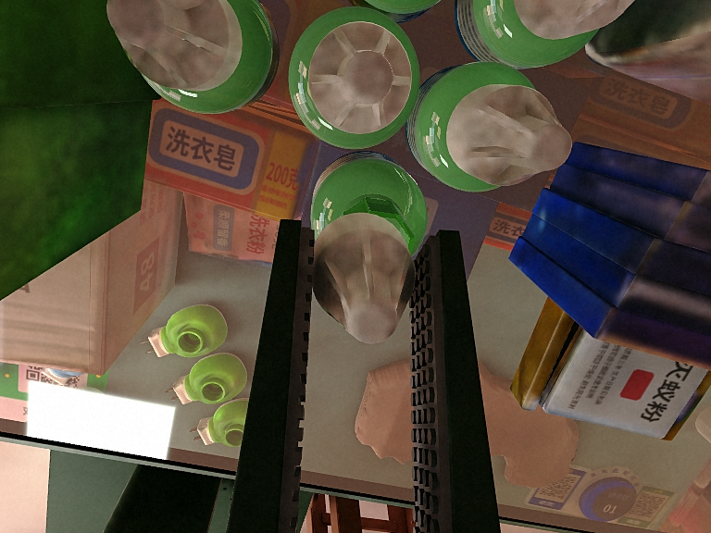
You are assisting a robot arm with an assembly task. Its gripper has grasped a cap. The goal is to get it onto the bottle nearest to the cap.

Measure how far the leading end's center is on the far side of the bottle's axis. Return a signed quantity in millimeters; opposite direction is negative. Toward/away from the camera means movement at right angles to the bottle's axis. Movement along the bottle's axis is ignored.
+1.4
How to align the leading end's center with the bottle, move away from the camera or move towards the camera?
towards
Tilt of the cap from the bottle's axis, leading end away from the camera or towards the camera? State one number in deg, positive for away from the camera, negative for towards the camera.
+1.6
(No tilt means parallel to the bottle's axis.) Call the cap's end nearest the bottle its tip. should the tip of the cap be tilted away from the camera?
no
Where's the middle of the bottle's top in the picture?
(377, 246)
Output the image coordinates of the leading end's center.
(359, 259)
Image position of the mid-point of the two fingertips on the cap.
(365, 256)
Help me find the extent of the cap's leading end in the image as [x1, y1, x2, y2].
[312, 212, 406, 302]
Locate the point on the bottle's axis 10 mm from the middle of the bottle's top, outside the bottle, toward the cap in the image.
(382, 258)
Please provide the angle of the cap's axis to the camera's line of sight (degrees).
19.7 deg
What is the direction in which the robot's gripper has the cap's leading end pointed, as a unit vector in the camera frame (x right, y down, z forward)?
[-0.06, -0.35, 0.94]
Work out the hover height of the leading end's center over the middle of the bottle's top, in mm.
2.6 mm
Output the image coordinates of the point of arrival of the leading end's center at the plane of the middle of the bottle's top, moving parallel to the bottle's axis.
(359, 255)
